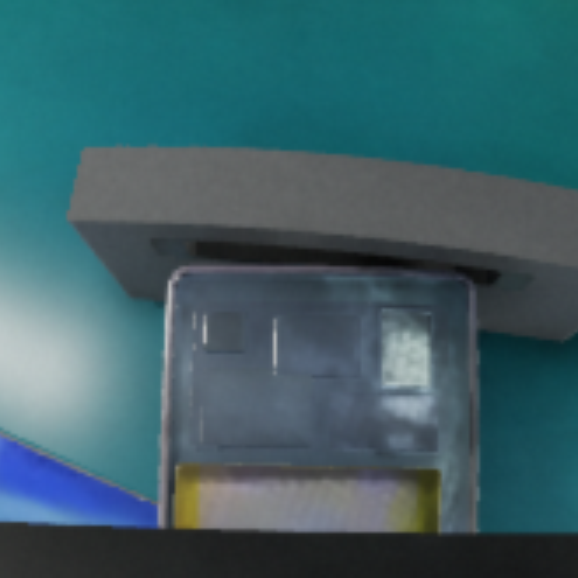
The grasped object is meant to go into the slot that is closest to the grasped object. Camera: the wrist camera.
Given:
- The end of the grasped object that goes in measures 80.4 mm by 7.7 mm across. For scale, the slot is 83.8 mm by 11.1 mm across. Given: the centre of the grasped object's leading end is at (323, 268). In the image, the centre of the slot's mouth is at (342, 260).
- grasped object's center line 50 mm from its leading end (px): (319, 459)
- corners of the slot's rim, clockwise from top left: (182, 240), (503, 272), (492, 285), (189, 256)
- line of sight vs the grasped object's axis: 71°
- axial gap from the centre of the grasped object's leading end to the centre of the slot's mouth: 2.9 mm
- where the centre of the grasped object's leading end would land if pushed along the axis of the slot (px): (324, 258)
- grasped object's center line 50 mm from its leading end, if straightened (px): (305, 457)
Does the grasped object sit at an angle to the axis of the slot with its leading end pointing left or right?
left
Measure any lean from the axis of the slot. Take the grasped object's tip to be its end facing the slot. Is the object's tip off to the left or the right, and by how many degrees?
The left, 4°
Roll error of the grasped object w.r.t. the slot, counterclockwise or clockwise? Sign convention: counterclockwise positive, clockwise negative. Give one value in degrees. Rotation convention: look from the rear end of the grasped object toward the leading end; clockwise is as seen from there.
0
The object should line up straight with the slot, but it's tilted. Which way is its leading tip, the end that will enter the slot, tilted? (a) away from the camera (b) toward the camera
b
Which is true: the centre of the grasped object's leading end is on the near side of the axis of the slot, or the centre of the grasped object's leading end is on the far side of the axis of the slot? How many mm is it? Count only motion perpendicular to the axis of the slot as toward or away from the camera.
Can't tell exactly from this view: probably between 8.0 mm to the near side and 3.0 mm to the far side. I'd look again from closer, or from another side.
